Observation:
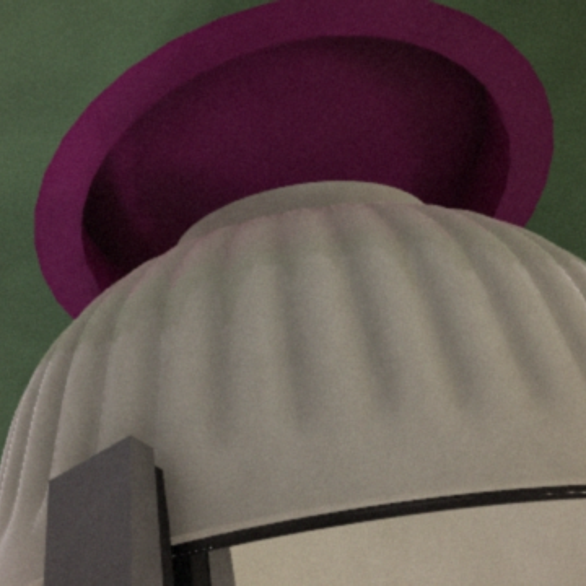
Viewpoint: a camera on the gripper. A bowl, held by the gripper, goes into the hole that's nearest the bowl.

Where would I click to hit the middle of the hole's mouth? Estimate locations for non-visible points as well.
[300, 212]
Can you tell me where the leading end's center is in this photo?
[302, 246]
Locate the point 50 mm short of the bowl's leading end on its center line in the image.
[350, 524]
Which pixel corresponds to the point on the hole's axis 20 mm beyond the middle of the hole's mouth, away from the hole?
[328, 296]
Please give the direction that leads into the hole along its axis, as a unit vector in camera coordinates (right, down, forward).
[-0.22, -0.75, 0.62]
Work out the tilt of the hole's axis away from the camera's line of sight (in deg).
49°
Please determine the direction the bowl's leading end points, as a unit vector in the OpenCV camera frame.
[-0.14, -0.91, 0.40]
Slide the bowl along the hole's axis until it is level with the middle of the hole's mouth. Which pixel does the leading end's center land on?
[293, 216]
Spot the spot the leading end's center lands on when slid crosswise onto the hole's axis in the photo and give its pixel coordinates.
[310, 241]
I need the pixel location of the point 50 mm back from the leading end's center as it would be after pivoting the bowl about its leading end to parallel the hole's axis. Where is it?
[381, 487]
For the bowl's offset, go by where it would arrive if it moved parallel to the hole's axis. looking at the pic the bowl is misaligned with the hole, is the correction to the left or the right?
to the right
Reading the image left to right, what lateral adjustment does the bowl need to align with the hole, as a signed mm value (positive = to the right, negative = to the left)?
+1 mm
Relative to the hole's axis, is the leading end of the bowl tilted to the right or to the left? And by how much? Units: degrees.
Right, 8°
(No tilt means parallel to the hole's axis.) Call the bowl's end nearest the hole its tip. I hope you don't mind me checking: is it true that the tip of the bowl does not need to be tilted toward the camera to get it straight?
Yes
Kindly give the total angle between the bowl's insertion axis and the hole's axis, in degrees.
16°
